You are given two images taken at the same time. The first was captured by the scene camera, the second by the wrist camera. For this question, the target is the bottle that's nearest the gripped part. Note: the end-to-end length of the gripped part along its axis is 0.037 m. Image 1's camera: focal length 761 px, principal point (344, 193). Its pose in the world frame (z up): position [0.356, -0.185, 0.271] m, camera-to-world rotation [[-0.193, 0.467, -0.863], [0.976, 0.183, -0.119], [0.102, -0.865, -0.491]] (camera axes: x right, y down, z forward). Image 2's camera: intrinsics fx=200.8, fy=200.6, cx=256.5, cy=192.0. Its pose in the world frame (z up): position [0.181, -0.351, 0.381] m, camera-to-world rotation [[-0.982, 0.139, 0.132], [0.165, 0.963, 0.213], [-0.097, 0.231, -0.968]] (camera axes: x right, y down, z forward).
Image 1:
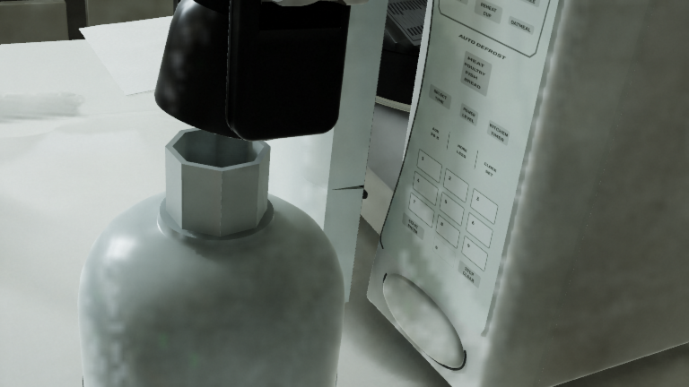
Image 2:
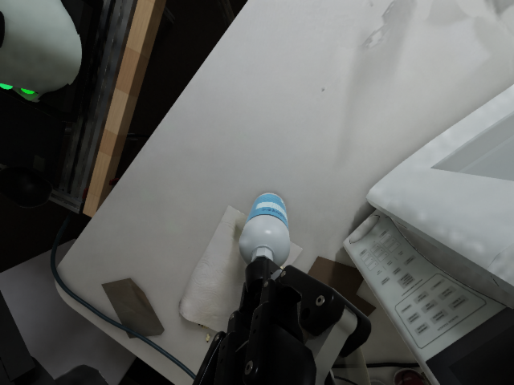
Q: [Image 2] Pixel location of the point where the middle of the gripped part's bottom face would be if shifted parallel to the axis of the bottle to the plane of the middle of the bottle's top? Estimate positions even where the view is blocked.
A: (259, 265)

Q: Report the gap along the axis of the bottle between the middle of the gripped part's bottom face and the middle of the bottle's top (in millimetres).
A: 8.7

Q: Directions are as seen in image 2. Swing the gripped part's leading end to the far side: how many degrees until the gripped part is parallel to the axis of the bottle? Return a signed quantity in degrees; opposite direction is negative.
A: 7

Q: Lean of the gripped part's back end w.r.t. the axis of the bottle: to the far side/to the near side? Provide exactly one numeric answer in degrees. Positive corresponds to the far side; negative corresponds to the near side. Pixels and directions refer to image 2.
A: 7

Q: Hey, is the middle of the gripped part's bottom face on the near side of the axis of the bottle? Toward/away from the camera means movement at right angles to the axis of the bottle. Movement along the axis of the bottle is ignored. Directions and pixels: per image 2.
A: no

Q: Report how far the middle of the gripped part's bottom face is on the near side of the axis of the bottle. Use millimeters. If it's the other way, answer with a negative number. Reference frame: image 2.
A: -2.0

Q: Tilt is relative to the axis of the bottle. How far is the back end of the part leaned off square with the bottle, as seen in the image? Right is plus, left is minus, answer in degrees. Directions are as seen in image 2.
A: 14°

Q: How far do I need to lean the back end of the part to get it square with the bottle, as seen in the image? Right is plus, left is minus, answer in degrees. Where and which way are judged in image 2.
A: -14°

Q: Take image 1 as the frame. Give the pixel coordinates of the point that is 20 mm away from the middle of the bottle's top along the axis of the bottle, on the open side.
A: (220, 58)

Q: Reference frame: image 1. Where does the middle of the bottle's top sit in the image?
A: (218, 146)

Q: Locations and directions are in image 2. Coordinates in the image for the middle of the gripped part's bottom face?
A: (258, 270)

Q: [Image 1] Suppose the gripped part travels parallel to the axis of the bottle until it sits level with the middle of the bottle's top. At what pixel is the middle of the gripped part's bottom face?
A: (218, 153)

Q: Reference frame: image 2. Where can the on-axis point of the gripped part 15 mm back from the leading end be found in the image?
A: (260, 282)

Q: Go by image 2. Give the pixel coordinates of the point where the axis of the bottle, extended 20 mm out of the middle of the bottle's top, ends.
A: (260, 276)

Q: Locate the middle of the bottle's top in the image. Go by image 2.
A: (261, 264)

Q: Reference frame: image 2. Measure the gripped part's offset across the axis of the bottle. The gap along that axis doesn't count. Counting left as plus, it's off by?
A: 2.8 mm

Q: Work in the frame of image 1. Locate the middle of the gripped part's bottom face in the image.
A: (219, 116)
